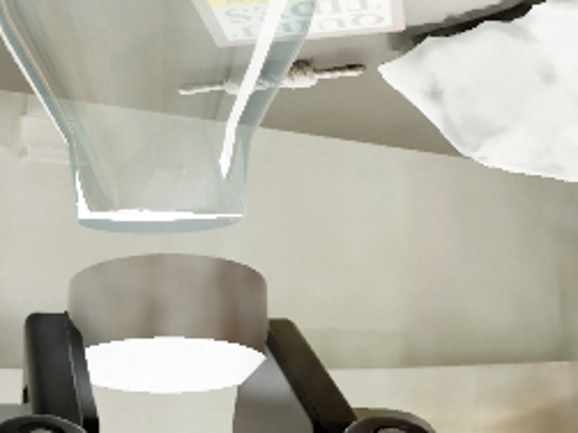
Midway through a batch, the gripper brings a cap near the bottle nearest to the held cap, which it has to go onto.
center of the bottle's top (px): (161, 220)
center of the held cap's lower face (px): (167, 289)
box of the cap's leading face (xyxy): [68, 253, 267, 319]
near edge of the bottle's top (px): (160, 204)
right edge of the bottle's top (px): (246, 217)
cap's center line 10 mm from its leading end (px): (167, 354)
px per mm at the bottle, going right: 6.7
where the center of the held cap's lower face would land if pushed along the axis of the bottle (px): (166, 221)
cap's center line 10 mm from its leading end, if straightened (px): (168, 356)
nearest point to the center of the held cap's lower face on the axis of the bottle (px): (162, 288)
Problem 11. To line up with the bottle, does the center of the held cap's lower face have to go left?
yes
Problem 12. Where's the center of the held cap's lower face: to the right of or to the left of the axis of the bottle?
right
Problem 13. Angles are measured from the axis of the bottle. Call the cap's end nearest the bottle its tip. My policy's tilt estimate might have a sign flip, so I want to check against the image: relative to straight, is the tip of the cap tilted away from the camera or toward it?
The tip is tilted away from the camera.
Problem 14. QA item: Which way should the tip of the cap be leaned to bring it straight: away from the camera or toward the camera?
The tip should be leaned 12.7° toward the camera.
